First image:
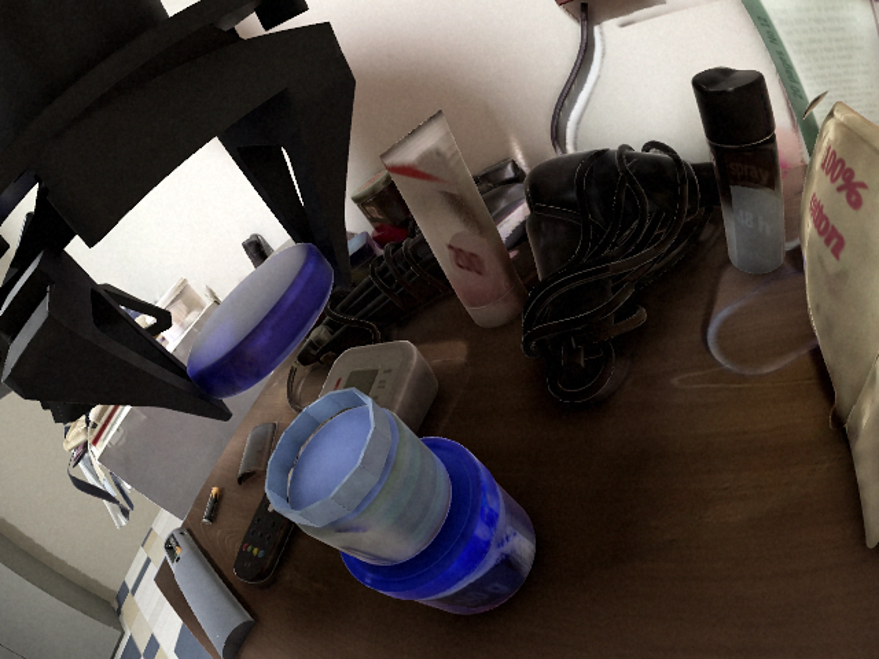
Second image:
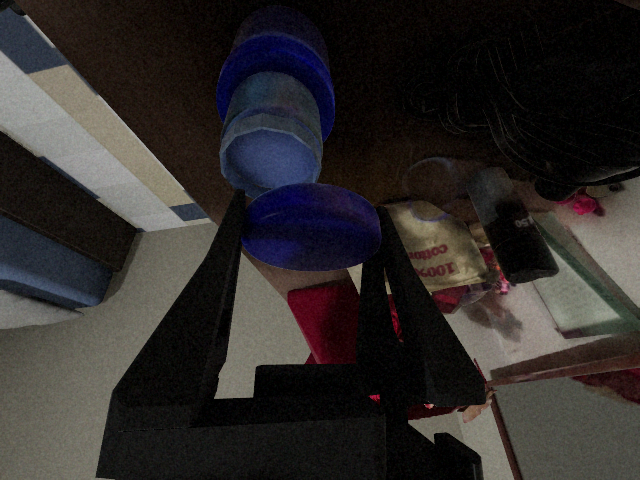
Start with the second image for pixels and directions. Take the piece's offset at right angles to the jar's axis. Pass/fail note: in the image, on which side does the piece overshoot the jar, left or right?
Right
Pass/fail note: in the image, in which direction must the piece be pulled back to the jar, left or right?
Left
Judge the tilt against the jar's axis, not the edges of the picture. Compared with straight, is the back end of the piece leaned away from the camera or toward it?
Away from the camera
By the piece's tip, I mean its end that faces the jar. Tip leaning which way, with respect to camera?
Toward the camera.
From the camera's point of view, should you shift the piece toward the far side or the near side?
The far side
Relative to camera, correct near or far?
Far
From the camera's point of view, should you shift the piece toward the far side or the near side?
The far side
